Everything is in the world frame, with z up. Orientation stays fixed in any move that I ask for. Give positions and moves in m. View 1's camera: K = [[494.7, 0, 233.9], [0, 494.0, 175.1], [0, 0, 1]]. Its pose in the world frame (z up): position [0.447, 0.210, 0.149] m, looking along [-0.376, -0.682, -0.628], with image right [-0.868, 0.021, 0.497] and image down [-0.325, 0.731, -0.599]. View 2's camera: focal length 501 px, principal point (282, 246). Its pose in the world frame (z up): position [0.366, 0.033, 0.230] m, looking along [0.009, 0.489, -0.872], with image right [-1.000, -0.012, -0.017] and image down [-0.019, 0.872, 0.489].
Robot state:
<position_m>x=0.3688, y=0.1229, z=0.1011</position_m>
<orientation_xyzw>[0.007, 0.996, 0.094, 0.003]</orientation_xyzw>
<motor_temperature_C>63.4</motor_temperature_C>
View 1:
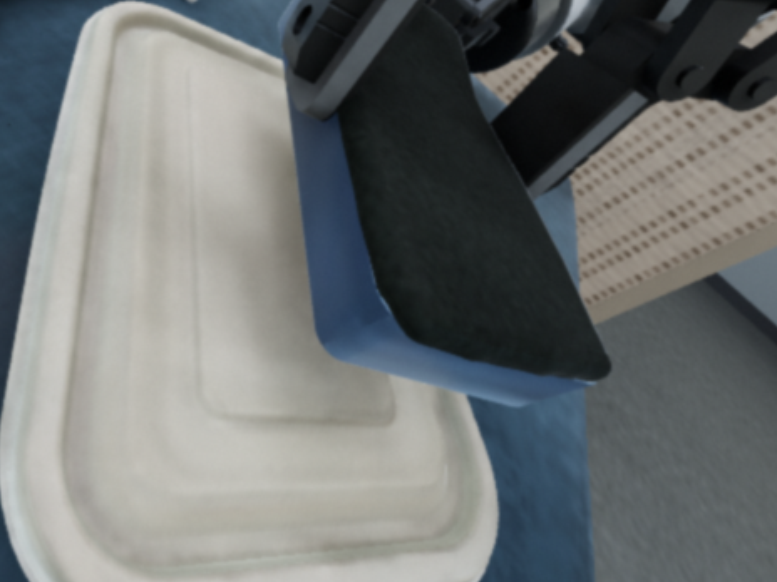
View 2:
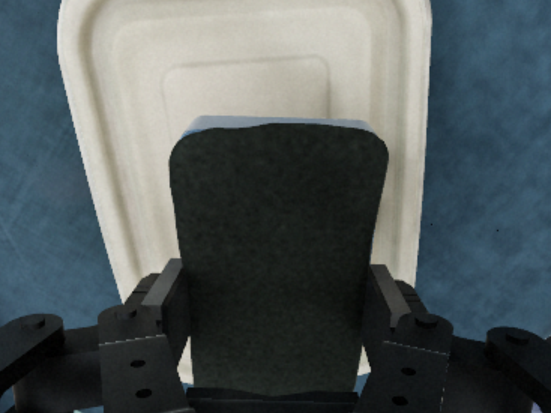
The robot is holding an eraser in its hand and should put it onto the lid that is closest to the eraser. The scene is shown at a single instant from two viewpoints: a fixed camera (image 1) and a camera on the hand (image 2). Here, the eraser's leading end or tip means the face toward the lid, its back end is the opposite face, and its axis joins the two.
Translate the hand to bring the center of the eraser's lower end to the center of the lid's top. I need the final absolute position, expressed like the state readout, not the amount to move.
x=0.3776, y=0.1170, z=0.0704
